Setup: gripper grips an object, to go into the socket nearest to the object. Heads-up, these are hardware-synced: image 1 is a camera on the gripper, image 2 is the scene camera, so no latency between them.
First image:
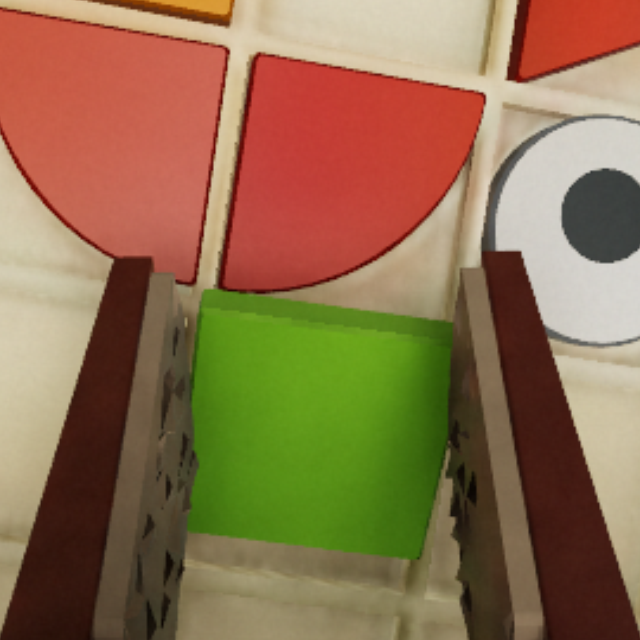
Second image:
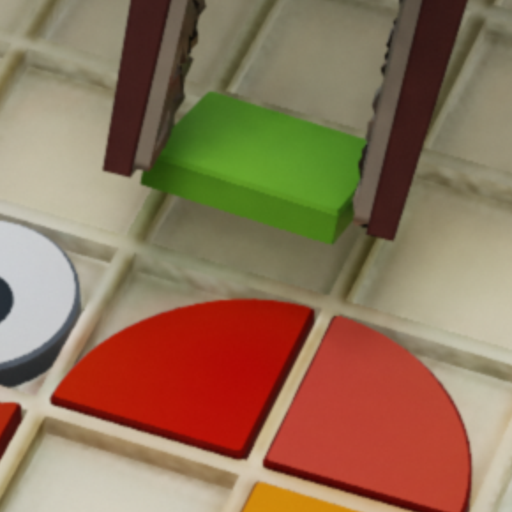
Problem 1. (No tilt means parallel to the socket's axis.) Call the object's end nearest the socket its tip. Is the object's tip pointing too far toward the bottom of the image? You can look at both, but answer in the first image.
No

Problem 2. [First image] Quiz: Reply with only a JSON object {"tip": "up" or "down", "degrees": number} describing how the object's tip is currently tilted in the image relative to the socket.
{"tip": "up", "degrees": 26}

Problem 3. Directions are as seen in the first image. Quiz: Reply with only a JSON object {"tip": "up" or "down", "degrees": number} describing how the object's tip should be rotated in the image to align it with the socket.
{"tip": "down", "degrees": 26}

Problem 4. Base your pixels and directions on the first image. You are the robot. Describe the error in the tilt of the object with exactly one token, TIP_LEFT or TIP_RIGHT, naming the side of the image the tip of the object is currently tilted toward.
TIP_RIGHT

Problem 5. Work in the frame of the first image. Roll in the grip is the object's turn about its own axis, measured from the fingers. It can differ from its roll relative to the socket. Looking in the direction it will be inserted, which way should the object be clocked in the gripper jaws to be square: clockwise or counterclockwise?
Counterclockwise

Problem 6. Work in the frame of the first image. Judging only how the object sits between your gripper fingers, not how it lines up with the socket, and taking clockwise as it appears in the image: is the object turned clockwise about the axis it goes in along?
Yes

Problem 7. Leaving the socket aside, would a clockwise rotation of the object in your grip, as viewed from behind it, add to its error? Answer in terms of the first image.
Yes

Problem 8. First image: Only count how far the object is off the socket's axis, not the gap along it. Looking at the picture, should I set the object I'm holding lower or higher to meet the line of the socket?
lower

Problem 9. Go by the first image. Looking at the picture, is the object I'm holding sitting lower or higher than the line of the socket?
higher

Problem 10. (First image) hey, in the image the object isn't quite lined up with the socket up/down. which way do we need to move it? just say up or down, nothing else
down

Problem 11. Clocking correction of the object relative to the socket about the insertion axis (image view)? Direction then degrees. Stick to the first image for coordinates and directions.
CW 2 deg

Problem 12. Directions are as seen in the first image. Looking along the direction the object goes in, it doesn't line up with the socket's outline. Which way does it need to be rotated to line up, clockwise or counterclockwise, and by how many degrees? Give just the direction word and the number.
clockwise 2
